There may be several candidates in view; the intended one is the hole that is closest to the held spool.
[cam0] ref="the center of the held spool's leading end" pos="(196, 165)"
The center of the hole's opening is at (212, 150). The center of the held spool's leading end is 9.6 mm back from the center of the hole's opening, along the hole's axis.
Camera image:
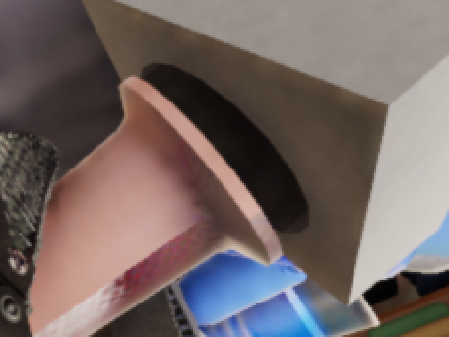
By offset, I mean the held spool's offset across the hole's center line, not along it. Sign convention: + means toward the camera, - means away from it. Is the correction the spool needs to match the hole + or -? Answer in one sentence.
The correction is -.
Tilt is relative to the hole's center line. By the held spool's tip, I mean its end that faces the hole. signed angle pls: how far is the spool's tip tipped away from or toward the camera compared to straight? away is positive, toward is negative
-6°
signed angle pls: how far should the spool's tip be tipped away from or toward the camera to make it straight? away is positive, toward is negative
+6°
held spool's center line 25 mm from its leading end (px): (139, 208)
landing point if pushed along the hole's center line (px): (217, 147)
